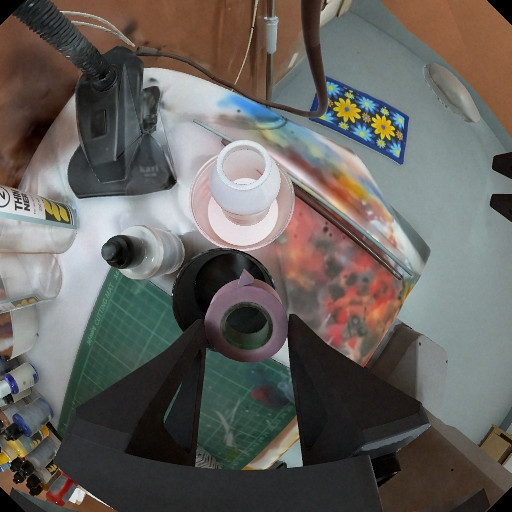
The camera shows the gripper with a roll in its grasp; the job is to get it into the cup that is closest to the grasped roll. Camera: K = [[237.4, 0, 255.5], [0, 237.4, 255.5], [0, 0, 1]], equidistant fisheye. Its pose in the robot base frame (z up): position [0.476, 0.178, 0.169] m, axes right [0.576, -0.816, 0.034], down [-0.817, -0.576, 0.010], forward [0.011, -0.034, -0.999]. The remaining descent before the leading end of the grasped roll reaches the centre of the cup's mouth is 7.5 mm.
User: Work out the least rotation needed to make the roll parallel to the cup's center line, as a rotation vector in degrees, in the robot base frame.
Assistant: [-2, 4, 0]
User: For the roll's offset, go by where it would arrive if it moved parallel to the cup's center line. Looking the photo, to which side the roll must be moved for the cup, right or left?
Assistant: Left
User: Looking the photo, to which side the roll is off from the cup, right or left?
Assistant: Right
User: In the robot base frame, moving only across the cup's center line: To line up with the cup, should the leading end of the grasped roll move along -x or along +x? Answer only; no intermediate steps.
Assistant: -x
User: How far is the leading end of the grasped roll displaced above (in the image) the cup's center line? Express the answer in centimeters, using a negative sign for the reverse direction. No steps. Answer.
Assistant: -0.51
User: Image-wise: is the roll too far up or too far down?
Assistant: Too far down
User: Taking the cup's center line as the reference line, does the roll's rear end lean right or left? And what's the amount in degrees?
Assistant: 0 deg
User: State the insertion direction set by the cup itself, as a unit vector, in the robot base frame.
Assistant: [0.00, 0.00, -1.00]
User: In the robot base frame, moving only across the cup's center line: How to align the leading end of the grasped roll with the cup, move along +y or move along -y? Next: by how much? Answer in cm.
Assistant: 1.40 cm +y
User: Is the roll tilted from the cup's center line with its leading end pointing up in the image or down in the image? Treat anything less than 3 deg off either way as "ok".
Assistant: up
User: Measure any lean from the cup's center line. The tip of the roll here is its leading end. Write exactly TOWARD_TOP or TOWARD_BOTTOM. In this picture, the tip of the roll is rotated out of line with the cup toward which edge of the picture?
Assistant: TOWARD_TOP
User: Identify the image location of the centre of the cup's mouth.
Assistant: (223, 302)
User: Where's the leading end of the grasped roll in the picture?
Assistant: (246, 314)
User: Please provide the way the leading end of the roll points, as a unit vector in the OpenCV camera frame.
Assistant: [-0.03, -0.09, 1.00]
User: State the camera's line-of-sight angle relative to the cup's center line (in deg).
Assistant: 13
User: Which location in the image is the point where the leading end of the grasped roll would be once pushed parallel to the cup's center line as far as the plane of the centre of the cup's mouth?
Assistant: (246, 311)
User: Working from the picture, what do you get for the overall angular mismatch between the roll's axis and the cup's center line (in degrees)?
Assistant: 4
